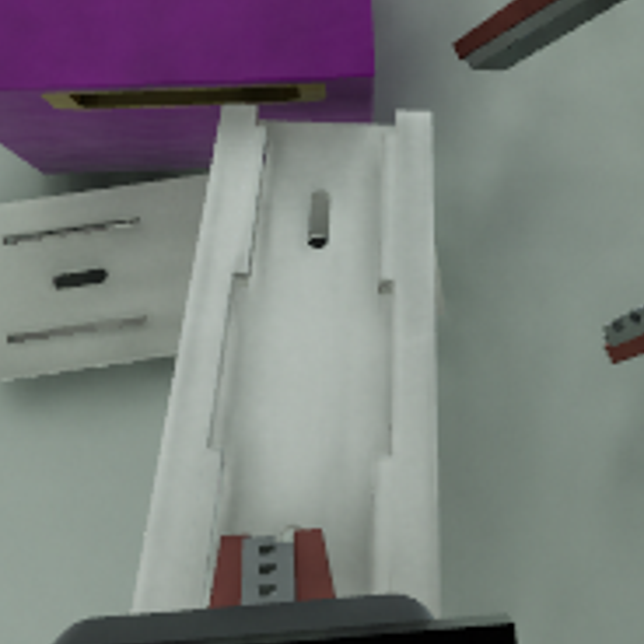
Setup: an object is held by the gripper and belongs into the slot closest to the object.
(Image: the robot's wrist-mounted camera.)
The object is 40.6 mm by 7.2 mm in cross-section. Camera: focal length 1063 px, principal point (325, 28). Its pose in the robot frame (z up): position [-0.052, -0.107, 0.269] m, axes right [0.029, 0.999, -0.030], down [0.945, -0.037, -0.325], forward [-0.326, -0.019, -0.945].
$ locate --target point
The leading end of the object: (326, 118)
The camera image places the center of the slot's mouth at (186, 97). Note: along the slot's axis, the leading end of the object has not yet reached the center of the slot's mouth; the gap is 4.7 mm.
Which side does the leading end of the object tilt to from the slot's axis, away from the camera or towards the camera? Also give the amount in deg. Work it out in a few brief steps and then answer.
If it were straight, the object would be seen about 76° from end-on
It's seen about 48° from end-on
Its tail end leans 76 - 48 = 28° towards the camera, so its leading end points away from the camera
Answer: Away, 28°
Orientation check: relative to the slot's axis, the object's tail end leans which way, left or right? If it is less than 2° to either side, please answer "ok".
Left
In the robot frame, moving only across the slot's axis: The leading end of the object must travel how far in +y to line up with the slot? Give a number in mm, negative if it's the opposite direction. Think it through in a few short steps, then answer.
Move right ≈ -27.3 mm, along [0.00, 1.00, -0.09]
Move away from the camera ≈ 0.7 mm, along [0.00, -0.09, -1.00]
y: -27.3 × 1.0 + 0.7 × -0.09 = -27.4 mm
Answer: -27.4
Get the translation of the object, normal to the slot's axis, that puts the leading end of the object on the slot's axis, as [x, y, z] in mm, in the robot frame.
[0.0, -27.2, 1.7]
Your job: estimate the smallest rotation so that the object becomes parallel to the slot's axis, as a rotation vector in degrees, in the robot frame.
[0, 28, 4]
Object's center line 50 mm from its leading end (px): (308, 348)
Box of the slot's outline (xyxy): [70, 86, 299, 107]
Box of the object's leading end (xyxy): [222, 102, 432, 133]
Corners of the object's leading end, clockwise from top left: (222, 102), (432, 110), (430, 133), (224, 125)
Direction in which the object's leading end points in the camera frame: [0.06, -0.68, 0.73]
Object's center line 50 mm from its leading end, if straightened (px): (334, 388)
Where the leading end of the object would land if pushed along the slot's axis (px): (326, 94)
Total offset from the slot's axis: 27.3 mm
